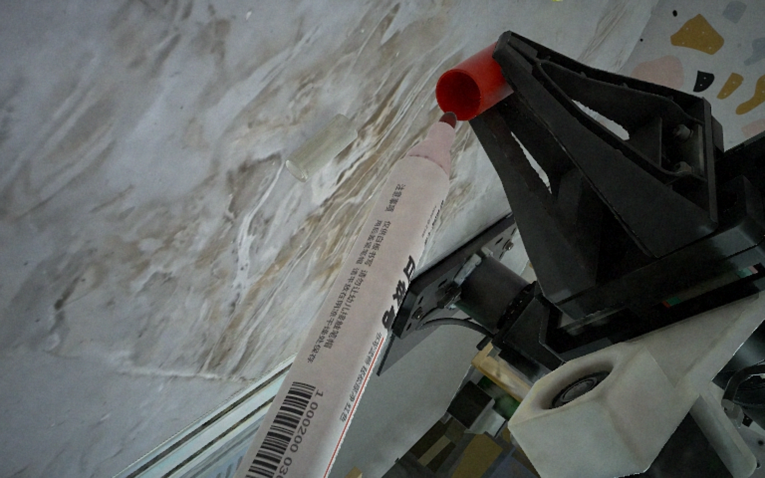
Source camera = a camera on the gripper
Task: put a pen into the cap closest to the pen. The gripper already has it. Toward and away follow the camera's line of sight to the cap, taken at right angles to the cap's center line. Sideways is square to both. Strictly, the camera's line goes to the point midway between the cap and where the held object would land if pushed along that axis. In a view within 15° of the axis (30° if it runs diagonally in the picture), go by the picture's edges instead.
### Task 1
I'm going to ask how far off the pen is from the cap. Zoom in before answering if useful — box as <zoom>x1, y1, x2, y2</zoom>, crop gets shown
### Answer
<zoom>390, 50, 540, 200</zoom>
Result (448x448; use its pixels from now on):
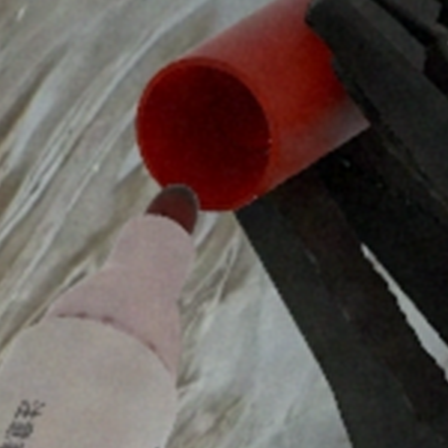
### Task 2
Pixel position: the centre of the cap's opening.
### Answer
(204, 136)
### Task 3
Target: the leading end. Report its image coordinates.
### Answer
(183, 190)
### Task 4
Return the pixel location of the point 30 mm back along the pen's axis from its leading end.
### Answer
(79, 412)
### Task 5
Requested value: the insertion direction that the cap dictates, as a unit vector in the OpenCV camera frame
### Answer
[0.53, -0.45, 0.72]
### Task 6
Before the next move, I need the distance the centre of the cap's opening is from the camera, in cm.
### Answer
19.7 cm
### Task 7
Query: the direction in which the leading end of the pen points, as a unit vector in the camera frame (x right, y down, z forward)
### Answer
[0.35, -0.74, 0.57]
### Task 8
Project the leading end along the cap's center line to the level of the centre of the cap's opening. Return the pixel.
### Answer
(228, 160)
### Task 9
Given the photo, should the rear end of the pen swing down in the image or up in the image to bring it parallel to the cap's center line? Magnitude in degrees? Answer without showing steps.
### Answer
Up, 20.7°
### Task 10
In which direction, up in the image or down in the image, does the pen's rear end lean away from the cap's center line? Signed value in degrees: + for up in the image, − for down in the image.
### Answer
-20.7
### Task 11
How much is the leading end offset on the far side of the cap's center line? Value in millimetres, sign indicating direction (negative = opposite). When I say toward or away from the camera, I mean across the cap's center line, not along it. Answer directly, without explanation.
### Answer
-0.8
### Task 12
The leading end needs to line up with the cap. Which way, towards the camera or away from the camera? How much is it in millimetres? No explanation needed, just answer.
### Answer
Away, 0.8 mm
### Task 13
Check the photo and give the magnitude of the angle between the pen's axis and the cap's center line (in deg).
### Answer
21.2°
